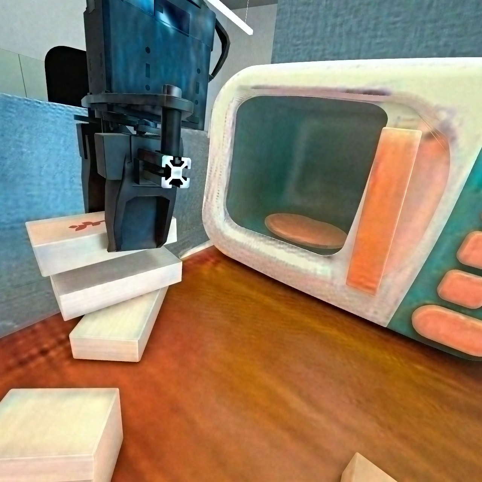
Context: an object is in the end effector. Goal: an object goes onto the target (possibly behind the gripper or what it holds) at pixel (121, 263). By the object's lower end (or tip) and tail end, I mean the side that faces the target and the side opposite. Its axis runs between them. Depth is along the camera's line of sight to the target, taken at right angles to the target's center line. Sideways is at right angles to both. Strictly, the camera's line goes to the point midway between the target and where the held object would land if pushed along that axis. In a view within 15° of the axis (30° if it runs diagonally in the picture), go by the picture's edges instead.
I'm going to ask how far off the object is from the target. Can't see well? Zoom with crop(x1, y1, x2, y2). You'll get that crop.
crop(0, 130, 260, 390)
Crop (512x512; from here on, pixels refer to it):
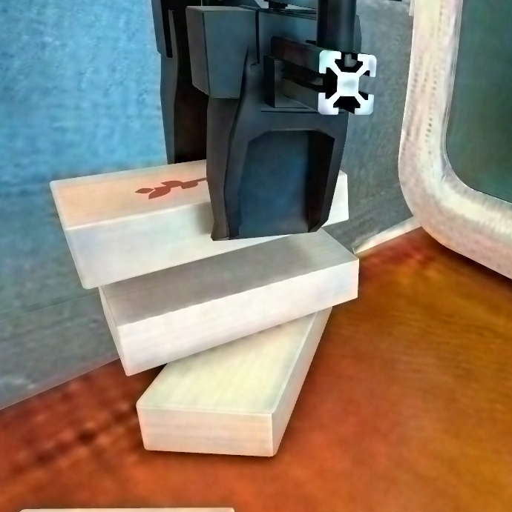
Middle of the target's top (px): (238, 262)
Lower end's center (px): (220, 226)
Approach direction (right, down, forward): [-0.15, 0.90, 0.40]
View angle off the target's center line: 60°
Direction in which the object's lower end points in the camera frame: [-0.09, 0.90, 0.43]
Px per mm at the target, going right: 4.0
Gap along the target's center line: 12.1 mm
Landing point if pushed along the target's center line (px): (223, 265)
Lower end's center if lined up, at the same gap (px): (236, 224)

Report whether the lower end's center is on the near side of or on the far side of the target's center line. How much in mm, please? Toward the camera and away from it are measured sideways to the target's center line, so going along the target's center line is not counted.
Near side, 1.0 mm

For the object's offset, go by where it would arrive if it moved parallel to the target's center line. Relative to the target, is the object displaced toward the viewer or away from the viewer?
Toward the viewer

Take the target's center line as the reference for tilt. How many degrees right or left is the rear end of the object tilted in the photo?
4° left.

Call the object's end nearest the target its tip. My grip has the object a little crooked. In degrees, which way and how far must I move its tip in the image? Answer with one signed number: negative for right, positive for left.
4°
